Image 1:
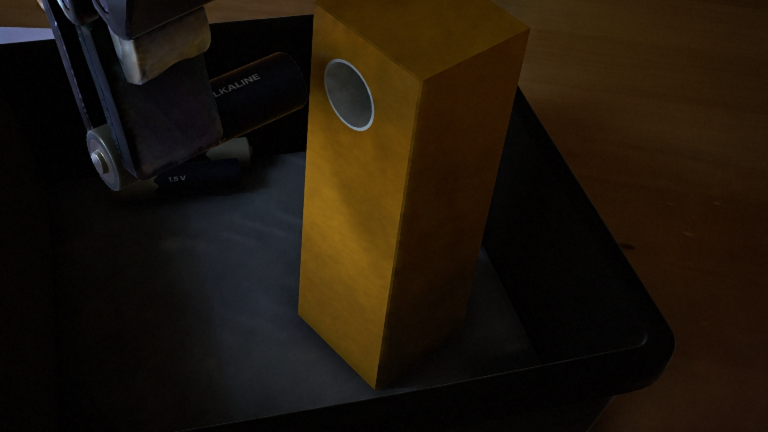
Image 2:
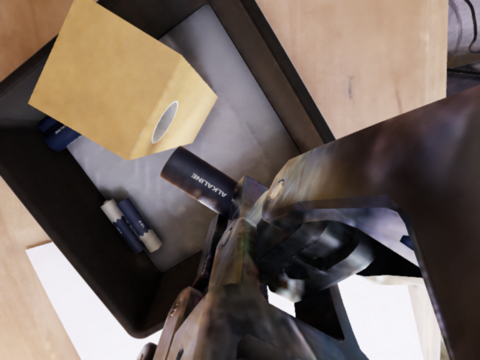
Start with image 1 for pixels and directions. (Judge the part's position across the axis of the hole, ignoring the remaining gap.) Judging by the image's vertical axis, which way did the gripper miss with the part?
Up
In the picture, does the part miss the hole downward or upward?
It misses upward in the picture.
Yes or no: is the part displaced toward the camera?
No
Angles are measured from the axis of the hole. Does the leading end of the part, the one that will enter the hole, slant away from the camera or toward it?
toward
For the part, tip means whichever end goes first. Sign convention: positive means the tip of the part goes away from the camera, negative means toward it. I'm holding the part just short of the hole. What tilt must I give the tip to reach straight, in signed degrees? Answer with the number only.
3.2
